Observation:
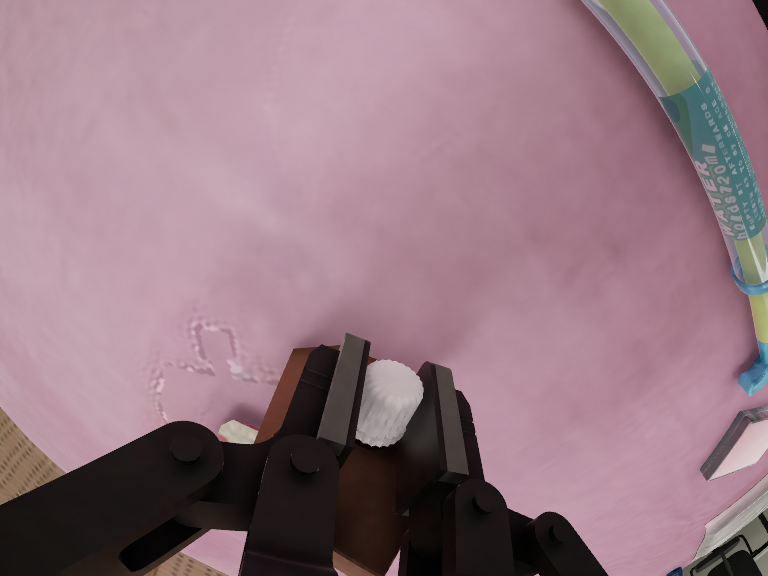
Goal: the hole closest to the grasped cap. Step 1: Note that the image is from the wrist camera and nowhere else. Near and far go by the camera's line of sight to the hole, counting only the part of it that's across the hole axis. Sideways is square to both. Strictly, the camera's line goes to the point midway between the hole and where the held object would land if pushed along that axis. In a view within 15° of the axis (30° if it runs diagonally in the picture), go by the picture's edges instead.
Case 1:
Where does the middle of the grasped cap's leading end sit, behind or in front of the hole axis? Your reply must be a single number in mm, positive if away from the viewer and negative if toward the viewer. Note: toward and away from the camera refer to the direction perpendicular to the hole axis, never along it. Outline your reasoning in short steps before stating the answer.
Leading end at (373, 421), hole at (370, 422)
Gap along the axis ≈ 9.0 mm
Pushed straight in, it lands at (364, 435)
Its miss has a component of 14.7 px toward the viewer
Scale that way ≈ 2.79 px/mm
Offset = 14.7 / 2.79 = 5.3 mm
=> -5.3

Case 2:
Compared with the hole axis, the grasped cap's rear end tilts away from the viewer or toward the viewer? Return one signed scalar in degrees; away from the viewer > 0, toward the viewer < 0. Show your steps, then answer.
If it were straight, the grasped cap would be seen about 35° from end-on
It's seen about 44° from end-on
Its rear end leans 44 - 35 = 9° away from the viewer, so its leading end points toward the viewer
=> 9

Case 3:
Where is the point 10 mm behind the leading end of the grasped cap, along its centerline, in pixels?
(386, 397)

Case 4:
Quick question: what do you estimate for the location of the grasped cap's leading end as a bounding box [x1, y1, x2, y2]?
[342, 397, 403, 447]

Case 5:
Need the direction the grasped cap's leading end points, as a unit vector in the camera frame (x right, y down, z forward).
[-0.34, 0.83, 0.44]

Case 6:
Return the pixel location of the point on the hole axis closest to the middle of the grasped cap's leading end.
(380, 407)

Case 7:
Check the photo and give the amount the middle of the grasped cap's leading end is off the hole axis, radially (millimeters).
5.3 mm
